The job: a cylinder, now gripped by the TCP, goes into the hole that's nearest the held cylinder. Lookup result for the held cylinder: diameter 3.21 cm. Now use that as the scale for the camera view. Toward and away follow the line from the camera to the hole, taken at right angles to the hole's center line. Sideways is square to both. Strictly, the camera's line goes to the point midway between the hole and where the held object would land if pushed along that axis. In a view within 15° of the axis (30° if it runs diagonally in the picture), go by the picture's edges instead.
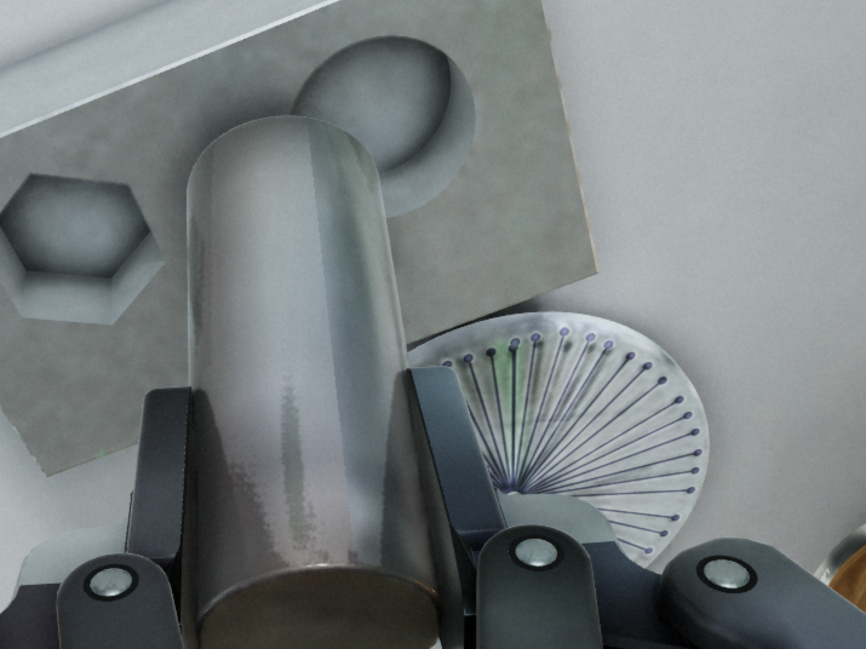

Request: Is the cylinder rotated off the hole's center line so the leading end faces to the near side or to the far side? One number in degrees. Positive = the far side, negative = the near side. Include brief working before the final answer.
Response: Leading end at (283, 192)
50 mm back along its center line: (304, 432)
If it were straight, that would be at (333, 358)
The difference has a component of 66.8 px to the far side
At about 5.89 px/mm, that's 66.8 / 5.89 = 11.3 mm
Its back end leans asin(11.3 / 50) = 13° that way, so its leading end points to the near side
=> -13
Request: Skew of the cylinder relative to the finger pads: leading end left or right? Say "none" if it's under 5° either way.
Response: none
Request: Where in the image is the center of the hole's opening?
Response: (381, 132)
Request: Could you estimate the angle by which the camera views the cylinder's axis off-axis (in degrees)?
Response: 42°
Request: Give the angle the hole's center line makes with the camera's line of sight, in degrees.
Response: 26°
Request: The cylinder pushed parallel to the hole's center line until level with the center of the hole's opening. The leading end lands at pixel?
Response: (274, 163)
